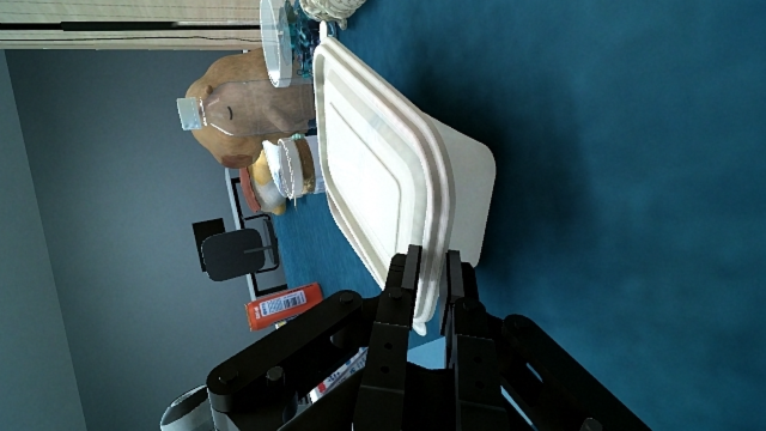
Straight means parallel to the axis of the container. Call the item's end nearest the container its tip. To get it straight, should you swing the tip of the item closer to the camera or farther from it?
farther
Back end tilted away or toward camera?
away
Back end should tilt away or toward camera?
toward
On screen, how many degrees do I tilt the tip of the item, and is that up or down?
3°, down
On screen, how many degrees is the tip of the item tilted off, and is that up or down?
3°, up
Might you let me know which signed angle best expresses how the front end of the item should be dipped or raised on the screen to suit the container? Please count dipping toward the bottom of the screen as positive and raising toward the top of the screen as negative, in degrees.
+3°
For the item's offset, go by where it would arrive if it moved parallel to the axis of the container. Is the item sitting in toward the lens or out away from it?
in
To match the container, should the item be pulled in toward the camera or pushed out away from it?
Pushed out
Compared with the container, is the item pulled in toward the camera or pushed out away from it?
Pulled in
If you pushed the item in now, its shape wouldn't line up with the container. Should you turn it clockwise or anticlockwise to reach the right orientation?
Turn it anticlockwise.
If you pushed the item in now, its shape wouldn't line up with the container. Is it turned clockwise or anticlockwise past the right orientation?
It's turned clockwise past it.
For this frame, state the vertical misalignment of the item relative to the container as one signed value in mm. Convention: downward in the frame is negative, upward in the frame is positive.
+12.1 mm
